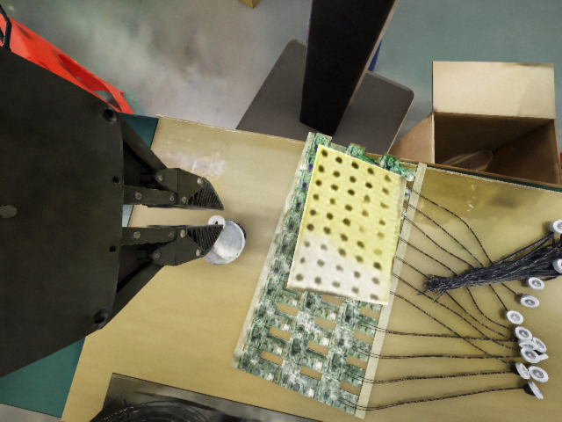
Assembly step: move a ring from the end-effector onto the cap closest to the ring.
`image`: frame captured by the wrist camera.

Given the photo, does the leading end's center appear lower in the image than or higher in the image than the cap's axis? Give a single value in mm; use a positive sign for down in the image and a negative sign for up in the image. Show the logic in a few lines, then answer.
Leading end at (217, 223), cap at (219, 241)
Gap along the axis ≈ 5.9 mm
Pushed straight on, it lands at (219, 224)
Its miss has a component of 17.0 px up in the image
Scale that way ≈ 1.0 px/mm
Offset = 17.0 / 1.0 = 17.0 mm
Answer: -17.0
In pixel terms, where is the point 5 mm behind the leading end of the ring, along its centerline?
(215, 223)
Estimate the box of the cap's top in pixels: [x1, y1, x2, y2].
[196, 218, 242, 264]
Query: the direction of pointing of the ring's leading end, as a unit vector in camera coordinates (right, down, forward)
[0.19, 0.17, 0.97]
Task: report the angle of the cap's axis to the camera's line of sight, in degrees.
18°
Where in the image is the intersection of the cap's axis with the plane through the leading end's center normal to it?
(217, 241)
